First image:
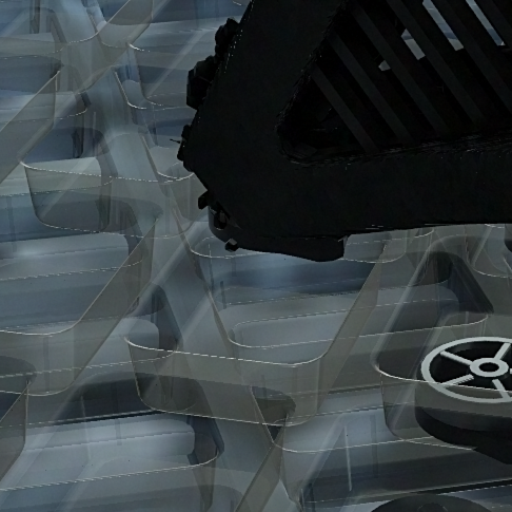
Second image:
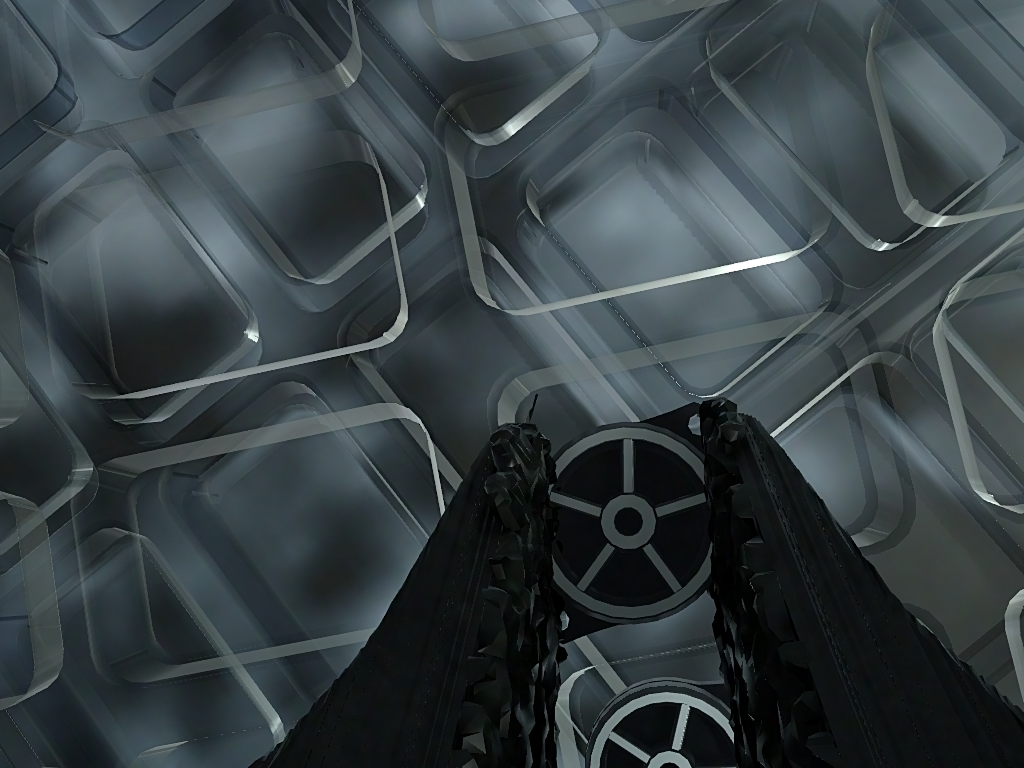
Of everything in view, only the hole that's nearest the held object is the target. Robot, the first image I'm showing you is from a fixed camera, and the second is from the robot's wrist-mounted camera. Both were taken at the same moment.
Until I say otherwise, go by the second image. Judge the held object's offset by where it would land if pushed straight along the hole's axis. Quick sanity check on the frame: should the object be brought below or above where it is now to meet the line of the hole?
Above

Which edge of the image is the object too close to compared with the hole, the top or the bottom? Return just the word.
bottom

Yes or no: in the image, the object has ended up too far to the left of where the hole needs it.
Yes

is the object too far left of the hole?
yes
